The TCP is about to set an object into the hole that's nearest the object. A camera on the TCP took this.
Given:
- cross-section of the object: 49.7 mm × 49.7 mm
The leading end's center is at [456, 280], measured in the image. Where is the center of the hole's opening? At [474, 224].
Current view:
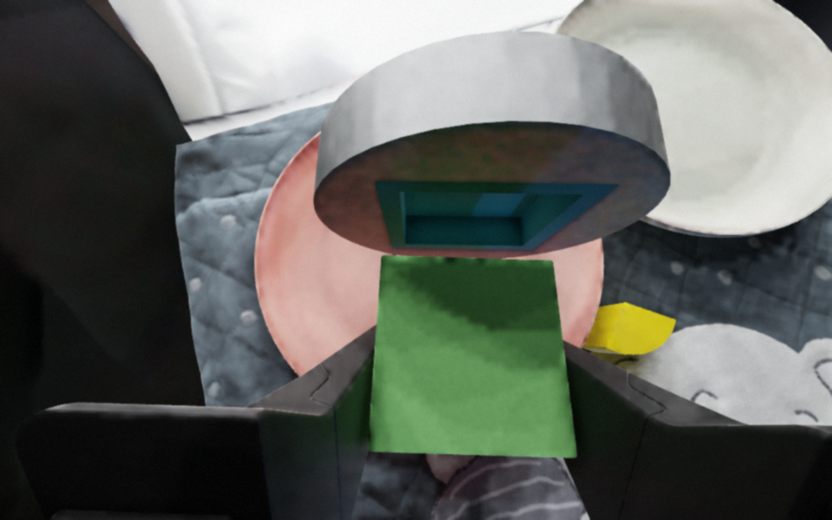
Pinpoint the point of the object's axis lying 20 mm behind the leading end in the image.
[457, 337]

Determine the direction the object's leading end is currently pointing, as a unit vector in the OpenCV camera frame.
[0.03, -0.94, 0.34]

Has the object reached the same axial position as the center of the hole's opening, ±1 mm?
No

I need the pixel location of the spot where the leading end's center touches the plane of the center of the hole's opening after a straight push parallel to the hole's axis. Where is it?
[455, 231]

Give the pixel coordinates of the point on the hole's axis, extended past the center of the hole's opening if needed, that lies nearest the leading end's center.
[476, 277]

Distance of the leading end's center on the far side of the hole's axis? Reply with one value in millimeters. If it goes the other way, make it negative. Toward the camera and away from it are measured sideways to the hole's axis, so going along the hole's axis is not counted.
6

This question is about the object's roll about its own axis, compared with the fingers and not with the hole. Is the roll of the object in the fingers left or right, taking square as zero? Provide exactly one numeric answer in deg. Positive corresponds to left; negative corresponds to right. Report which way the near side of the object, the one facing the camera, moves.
-0.6

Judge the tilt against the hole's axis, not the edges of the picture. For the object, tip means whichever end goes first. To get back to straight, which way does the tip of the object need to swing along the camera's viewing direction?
Toward the camera

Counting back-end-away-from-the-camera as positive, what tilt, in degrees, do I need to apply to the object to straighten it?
6.1 degrees

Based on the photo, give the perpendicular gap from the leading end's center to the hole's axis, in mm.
9
